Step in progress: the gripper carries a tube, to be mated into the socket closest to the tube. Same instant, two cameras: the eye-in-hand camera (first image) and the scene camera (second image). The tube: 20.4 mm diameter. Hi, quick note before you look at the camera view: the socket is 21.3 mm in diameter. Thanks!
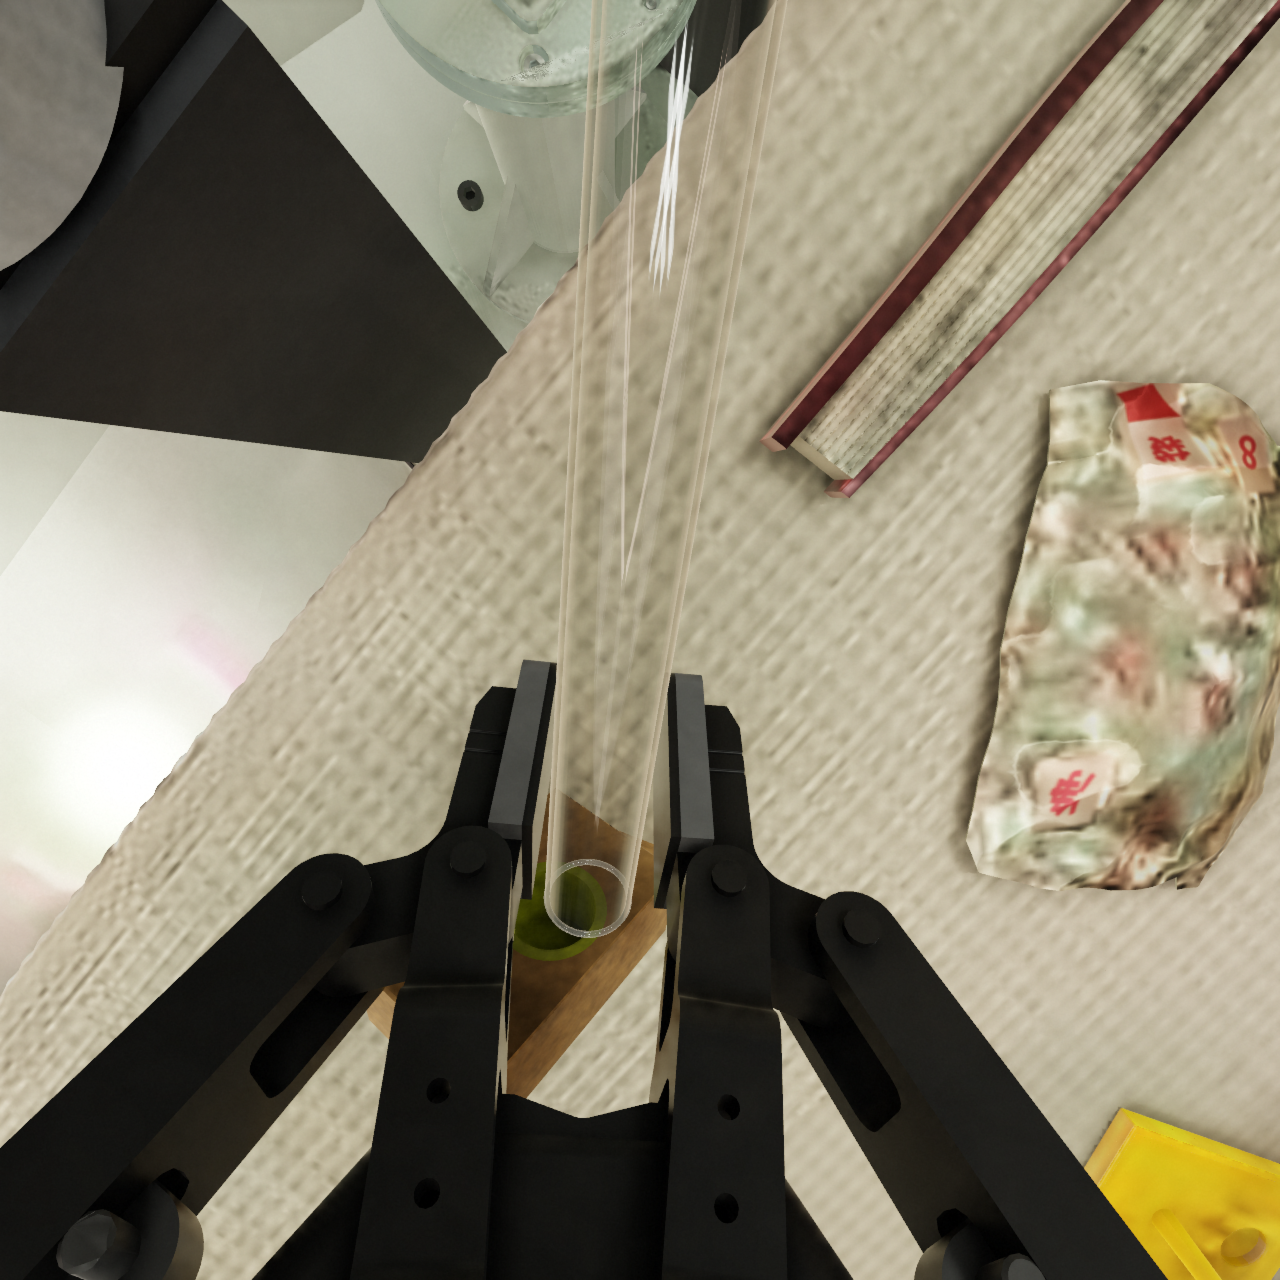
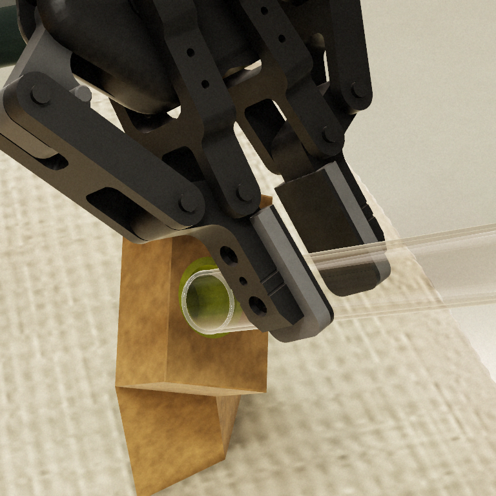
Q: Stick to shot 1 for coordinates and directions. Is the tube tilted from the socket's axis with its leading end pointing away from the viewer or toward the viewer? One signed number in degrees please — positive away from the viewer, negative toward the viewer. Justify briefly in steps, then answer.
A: Leading end at [587, 898]
50 mm back along its center line: [604, 747]
If it were straight, that would be at [599, 748]
The difference has a component of 1.3 px away from the viewer
At about 3.82 px/mm, that's 1.3 / 3.82 = 0.3 mm
Its tail end leans asin(0.3 / 50) = 0° that way
Final answer: 0
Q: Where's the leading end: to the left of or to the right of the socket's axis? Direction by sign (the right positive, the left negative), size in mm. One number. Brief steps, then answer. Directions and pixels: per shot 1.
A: Leading end at [587, 898], socket at [551, 908]
Gap along the axis ≈ 8.2 mm
Pushed straight in, it lands at [586, 917]
Its miss has a component of 35.1 px to the right
Scale that way ≈ 4.19 px/mm
Offset = 35.1 / 4.19 = 8.4 mm
Final answer: 8.4
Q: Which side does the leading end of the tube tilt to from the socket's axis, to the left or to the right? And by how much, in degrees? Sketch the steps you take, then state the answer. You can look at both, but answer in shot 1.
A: Leading end at [587, 898]
50 mm back along its center line: [604, 747]
If it were straight, that would be at [599, 748]
The difference has a component of 5.0 px to the right
At about 5.22 px/mm, that's 5.0 / 5.22 = 1.0 mm
Its tail end leans asin(1.0 / 50) = 1° that way, so its leading end points to the left
Final answer: 1° left
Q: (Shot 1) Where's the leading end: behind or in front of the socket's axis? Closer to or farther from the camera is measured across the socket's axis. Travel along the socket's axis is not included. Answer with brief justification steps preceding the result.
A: Shot 1: leading end at [587, 898], socket at [551, 908]
Shot 2: leading end at [206, 302], socket at [211, 297]
Let g be the gap along the axis, d the offset away from shot 1's camera, and s the offset to the right in shot 1
s ≈ 8.4 mm
In shot 1 it looks 2.1 mm out along the axis: 0.53 g + 0.85 d - 0.03 s = 2.1
In shot 2 it looks 1.3 mm across the axis (down is positive): 0.91 d + 0.41 s = 1.3
Solving: g = 8.2 mm, d = -2.4 mm
Final answer: in front
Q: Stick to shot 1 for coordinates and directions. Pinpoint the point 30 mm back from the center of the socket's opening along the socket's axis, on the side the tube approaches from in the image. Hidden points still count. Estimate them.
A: [553, 829]
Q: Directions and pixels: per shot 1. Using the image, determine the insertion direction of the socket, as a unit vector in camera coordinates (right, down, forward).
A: [-0.09, 0.78, 0.62]
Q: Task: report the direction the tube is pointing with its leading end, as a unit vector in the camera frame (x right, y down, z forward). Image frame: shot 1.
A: [-0.11, 0.79, 0.61]
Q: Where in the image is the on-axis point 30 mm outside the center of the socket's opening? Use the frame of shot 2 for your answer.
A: [271, 287]
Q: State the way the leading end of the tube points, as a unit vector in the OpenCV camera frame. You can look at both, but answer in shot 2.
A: [-0.62, 0.11, 0.78]
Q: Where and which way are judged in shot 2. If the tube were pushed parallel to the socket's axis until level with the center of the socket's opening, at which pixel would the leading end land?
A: [191, 304]
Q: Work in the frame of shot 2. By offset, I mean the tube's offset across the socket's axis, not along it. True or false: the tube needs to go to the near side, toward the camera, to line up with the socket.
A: False
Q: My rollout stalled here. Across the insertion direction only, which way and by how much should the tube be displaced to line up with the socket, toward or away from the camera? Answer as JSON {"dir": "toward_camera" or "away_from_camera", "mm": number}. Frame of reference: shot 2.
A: {"dir": "away_from_camera", "mm": 8.6}
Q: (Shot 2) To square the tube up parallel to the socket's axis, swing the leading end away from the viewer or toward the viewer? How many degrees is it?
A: 1° toward
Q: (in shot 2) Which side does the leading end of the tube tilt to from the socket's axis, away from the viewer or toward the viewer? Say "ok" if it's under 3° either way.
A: ok
